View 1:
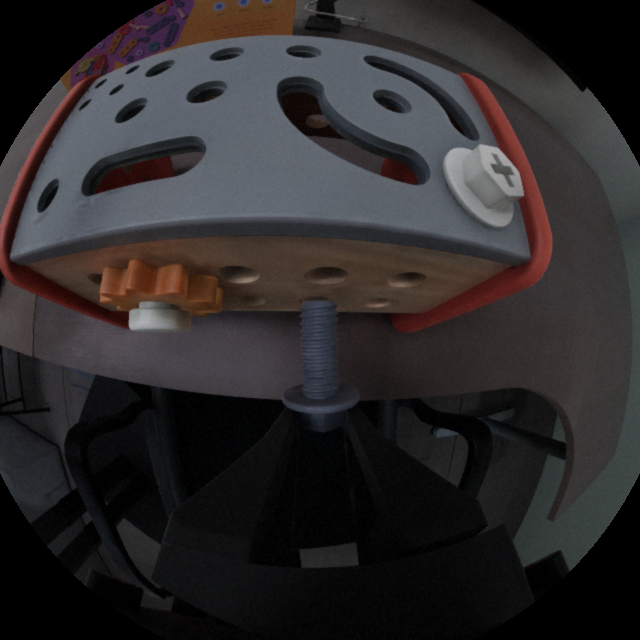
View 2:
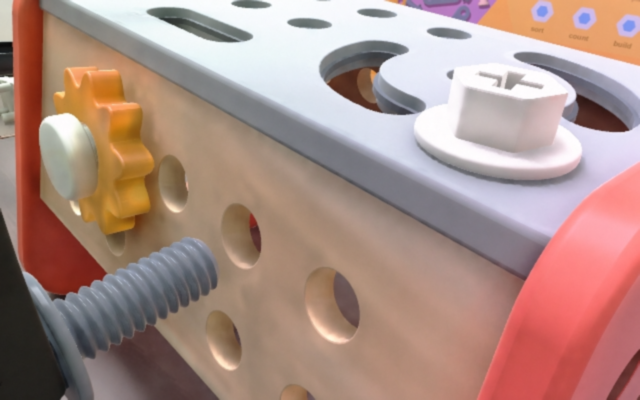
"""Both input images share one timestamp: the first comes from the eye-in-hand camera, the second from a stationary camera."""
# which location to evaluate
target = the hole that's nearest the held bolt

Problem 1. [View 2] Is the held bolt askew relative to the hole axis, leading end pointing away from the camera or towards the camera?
towards
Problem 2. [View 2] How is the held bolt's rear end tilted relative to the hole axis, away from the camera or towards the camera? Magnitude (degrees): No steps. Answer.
away, 7.2 degrees
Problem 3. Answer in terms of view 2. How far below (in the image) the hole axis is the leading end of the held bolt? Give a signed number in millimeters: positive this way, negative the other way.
4.3
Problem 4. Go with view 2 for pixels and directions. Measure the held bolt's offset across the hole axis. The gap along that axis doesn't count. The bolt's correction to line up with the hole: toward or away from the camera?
Toward
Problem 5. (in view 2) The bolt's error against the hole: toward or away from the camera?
Away
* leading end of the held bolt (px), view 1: (319, 301)
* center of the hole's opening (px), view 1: (326, 276)
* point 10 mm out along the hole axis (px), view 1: (327, 300)
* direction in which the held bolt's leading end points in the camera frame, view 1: [-0.02, -1.00, -0.03]
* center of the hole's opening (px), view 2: (240, 236)
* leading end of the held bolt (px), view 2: (206, 261)
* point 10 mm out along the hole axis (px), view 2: (208, 243)
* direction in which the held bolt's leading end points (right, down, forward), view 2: [0.72, -0.37, 0.58]
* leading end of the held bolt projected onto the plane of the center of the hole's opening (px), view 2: (232, 254)
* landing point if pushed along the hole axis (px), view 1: (319, 282)
